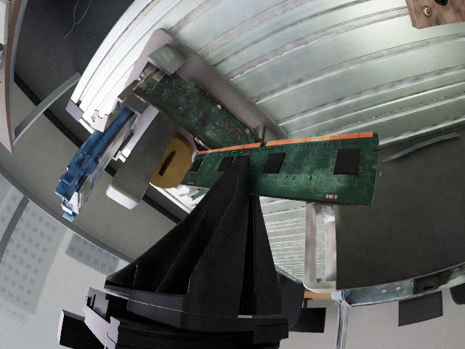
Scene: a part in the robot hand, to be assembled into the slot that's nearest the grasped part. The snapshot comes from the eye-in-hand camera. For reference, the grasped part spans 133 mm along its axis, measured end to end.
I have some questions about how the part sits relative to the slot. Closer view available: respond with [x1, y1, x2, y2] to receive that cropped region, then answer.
[100, 70, 320, 290]
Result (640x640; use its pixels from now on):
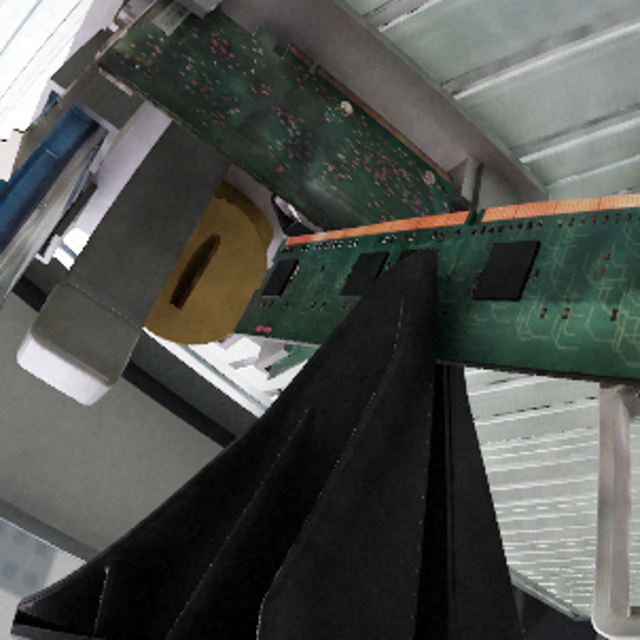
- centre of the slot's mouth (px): [194, 269]
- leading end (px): [260, 286]
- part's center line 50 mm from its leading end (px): [373, 283]
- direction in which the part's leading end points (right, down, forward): [-0.63, -0.01, 0.77]
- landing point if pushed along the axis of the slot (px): [201, 271]

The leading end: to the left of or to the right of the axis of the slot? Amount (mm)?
right, 3 mm

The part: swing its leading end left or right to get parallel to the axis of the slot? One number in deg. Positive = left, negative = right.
-12

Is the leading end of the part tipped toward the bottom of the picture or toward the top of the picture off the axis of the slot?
down

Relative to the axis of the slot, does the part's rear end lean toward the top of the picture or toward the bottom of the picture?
up
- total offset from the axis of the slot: 3 mm
